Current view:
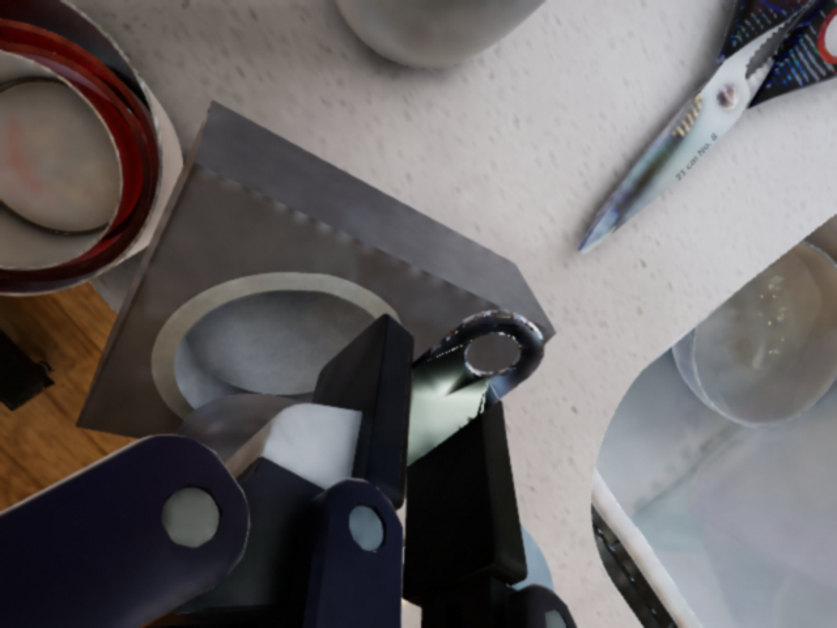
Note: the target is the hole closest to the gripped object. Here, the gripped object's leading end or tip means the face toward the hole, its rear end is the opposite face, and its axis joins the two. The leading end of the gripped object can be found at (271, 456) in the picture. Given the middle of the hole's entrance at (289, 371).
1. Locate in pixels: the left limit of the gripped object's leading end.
(179, 445)
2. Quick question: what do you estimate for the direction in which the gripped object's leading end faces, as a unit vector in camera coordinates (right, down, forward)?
[0.02, -0.59, 0.81]
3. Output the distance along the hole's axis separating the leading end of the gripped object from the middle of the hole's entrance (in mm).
8 mm
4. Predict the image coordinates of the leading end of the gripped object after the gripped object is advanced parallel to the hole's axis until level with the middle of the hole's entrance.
(272, 433)
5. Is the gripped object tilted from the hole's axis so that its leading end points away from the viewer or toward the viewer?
away
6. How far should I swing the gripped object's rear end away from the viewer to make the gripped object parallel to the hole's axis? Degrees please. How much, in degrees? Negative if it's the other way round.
+3
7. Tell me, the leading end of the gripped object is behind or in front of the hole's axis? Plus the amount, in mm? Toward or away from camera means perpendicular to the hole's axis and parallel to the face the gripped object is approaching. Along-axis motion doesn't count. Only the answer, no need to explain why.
behind, 26 mm
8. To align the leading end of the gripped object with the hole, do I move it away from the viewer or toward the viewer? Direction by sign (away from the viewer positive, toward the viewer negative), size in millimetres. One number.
-26
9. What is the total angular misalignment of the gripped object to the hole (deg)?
14 degrees
